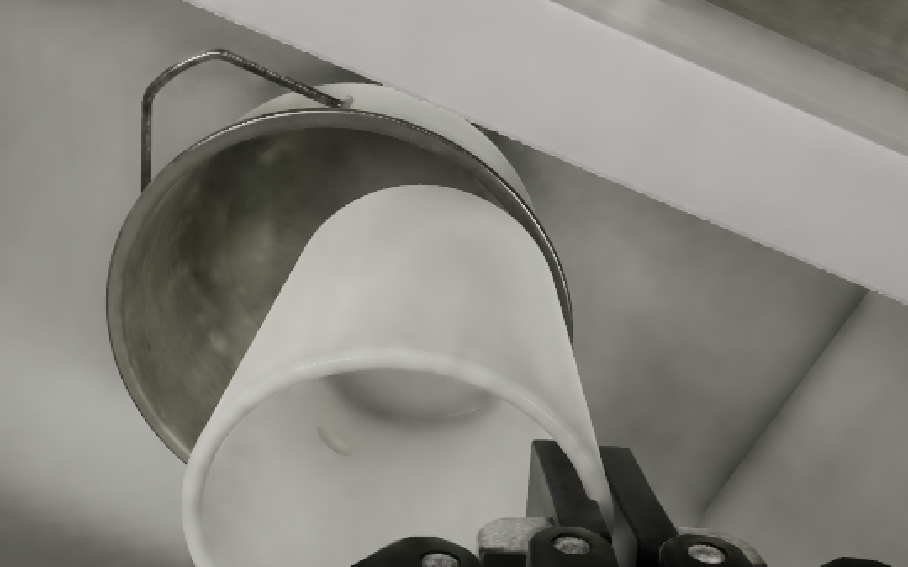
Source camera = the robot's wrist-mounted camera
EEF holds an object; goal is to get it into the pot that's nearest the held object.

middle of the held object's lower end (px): (422, 310)
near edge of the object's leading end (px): (452, 186)
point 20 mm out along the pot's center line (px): (322, 383)
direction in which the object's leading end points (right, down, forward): [0.10, -0.48, 0.87]
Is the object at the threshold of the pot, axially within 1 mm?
no
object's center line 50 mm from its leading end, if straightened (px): (407, 423)
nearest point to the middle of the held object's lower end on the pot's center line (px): (332, 351)
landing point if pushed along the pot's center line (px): (423, 302)
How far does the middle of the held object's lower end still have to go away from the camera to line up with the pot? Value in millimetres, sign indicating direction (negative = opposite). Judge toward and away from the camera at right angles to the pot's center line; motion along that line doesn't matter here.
+16.9
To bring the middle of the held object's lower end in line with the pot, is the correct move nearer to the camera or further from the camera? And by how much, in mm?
further, 16.9 mm
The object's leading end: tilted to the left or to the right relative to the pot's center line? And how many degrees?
0°
